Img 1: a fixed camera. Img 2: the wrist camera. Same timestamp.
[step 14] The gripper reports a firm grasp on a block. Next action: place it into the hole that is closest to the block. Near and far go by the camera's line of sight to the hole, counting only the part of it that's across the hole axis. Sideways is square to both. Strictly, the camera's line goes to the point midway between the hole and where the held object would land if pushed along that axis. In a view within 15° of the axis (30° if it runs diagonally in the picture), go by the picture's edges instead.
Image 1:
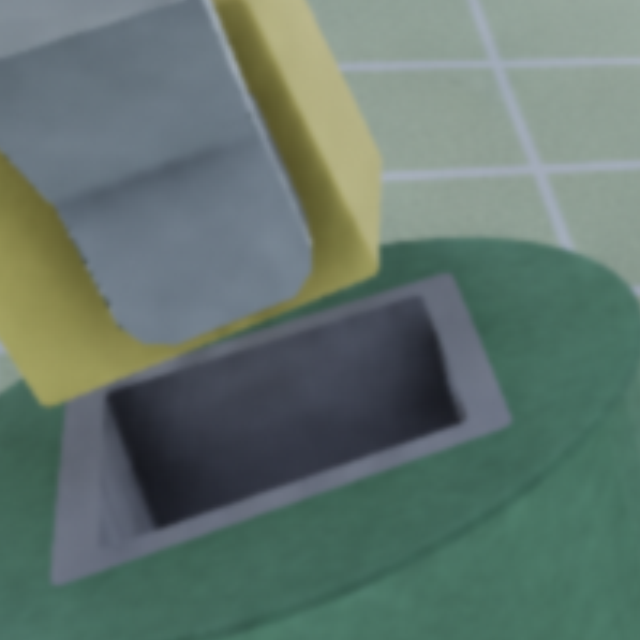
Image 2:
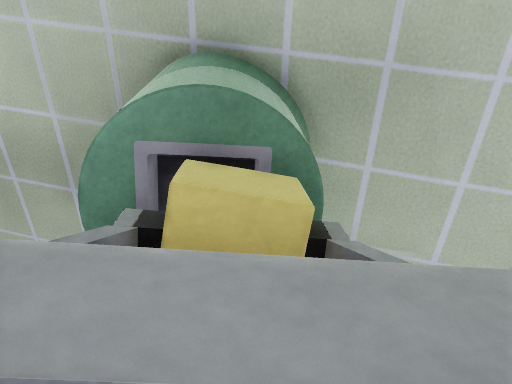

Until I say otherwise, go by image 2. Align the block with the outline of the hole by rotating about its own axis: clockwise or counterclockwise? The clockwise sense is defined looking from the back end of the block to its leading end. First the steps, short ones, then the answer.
Across its leading end, its midline runs from (176, 214) to (286, 231)
Matched to the hole, that would run from (175, 221) to (287, 225)
So it's rolled about 7° clockwise
=> counterclockwise
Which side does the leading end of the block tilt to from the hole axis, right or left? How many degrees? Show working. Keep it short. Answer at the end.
Leading end at (232, 223)
20 mm back along its center line: (233, 245)
If it were straight, that would be at (231, 256)
The difference has a component of 0.4 px right
At about 3.81 px/mm, that's 0.4 / 3.81 = 0.1 mm
Its back end leans asin(0.1 / 20) = 0° that way
=> 0°
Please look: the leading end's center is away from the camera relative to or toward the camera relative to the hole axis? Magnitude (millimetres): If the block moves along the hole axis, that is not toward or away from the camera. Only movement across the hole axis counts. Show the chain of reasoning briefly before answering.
Image 2: leading end at (232, 223), hole at (202, 208)
Image 1: leading end at (230, 274), hole at (278, 406)
Let g be the gap along the axis, d the offset away from image 2's camera, and s the offset to the right in image 2
s ≈ 9.7 mm
In image 2 it looks 3.2 mm out along the axis: 0.41 g + 0.91 d - 0.07 s = 3.2
In image 1 it looks 15.8 mm out along the axis: 0.9 g - 0.05 d + 0.44 s = 15.8
Solving: g = 12.7 mm, d = -1.5 mm
=> toward, 1.5 mm
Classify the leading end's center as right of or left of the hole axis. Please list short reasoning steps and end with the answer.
Leading end at (232, 223), hole at (202, 208)
Gap along the axis ≈ 12.8 mm
Pushed straight in, it lands at (232, 206)
Its miss has a component of 29.7 px right
Scale that way ≈ 3.06 px/mm
Offset = 29.7 / 3.06 = 9.7 mm
=> right
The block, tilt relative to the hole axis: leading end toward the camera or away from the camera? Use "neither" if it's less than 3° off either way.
away
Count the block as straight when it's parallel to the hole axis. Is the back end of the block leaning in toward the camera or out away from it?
toward
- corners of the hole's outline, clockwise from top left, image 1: (104, 393), (423, 292), (469, 421), (96, 551)
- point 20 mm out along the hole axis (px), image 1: (224, 246)
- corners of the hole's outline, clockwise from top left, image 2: (147, 153), (259, 158), (252, 257), (149, 254)
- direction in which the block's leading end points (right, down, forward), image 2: [-0.06, -0.22, 0.97]
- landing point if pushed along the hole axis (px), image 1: (263, 372)
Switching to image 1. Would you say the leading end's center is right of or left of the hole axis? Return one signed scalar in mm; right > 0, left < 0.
-0.3
